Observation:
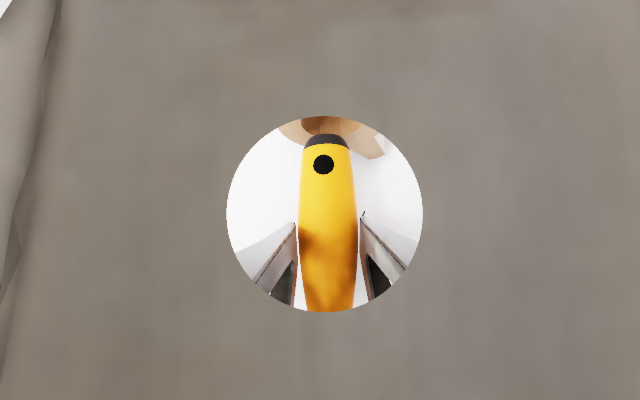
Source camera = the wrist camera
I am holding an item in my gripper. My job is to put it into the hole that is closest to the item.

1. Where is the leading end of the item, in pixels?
[325, 141]
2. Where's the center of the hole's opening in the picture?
[331, 121]
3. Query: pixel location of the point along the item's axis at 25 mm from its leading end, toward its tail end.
[327, 193]
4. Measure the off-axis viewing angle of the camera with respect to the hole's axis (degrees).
55
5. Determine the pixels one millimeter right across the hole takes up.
2.3
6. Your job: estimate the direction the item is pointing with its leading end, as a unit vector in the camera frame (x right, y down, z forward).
[-0.02, -0.97, 0.23]
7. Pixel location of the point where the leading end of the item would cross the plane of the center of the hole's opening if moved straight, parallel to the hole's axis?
[325, 134]
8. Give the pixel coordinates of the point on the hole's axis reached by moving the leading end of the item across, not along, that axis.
[332, 128]
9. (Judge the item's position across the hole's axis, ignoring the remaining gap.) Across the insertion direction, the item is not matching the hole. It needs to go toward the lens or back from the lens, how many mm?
Toward the lens, 9.9 mm.
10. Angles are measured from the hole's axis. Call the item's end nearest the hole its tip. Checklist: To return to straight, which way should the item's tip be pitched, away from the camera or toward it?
The tip should be pitched 6° away from the camera.
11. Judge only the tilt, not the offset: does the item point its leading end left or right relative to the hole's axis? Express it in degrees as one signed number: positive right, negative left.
0
